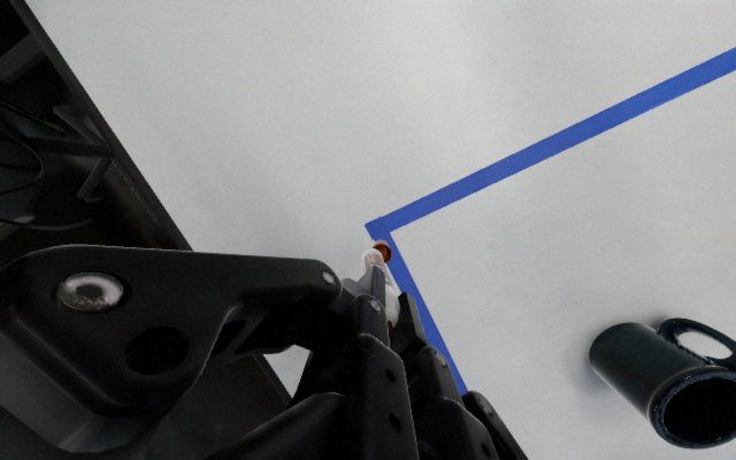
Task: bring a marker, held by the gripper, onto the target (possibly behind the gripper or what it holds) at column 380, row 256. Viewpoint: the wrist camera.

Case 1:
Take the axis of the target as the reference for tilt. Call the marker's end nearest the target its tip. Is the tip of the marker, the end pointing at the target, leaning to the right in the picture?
No
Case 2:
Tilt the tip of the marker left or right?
Right
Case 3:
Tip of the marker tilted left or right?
Left
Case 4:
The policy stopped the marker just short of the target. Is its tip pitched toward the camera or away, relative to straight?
Its tip is pitched away from the camera.
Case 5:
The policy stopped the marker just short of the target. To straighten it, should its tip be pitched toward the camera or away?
Its tip should be pitched toward the camera.
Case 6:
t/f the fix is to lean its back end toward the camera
false
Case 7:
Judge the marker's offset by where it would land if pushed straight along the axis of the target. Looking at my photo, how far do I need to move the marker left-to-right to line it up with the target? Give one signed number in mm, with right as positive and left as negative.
+7.7 mm
